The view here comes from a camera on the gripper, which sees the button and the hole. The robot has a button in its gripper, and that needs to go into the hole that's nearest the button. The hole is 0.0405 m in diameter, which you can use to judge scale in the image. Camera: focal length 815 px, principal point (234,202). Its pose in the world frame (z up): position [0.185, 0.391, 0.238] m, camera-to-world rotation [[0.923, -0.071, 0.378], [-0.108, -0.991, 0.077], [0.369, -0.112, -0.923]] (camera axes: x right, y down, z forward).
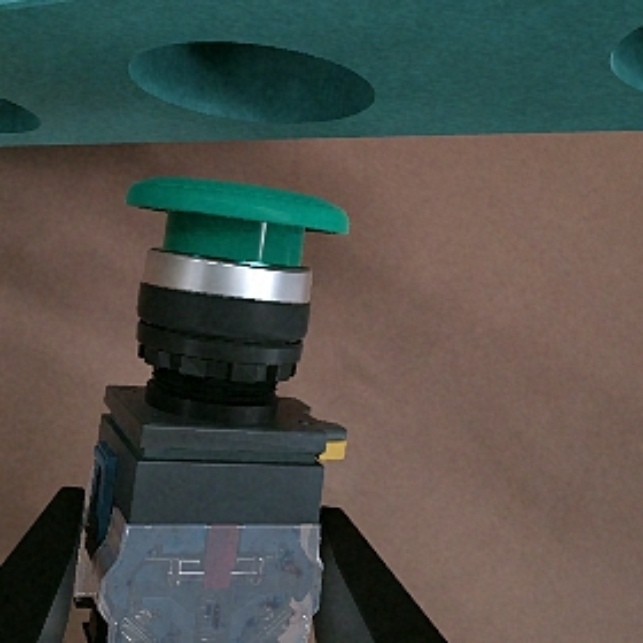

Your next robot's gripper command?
Swing the button's tail end 7° closer to the camera, pivoting on its leading end. Move the button 0.0107 m closer to the camera. Then push it straight in.
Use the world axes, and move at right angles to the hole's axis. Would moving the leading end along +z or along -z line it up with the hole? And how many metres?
+z, 0.0100 m
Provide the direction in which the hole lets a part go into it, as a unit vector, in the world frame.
[0.24, 0.97, 0.00]
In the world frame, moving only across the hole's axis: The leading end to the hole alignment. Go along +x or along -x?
-x
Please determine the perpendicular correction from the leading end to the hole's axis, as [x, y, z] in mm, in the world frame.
[-3.7, 0.9, 10.0]
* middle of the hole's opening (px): (250,88)
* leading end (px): (239,184)
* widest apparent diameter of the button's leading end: 190 px
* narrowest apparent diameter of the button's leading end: 13 px
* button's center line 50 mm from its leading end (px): (202,472)
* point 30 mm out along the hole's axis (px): (229,268)
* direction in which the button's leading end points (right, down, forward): [0.13, -0.99, 0.04]
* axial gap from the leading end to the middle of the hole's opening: 0.0143 m
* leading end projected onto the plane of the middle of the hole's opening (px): (249,106)
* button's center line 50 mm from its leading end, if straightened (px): (204,480)
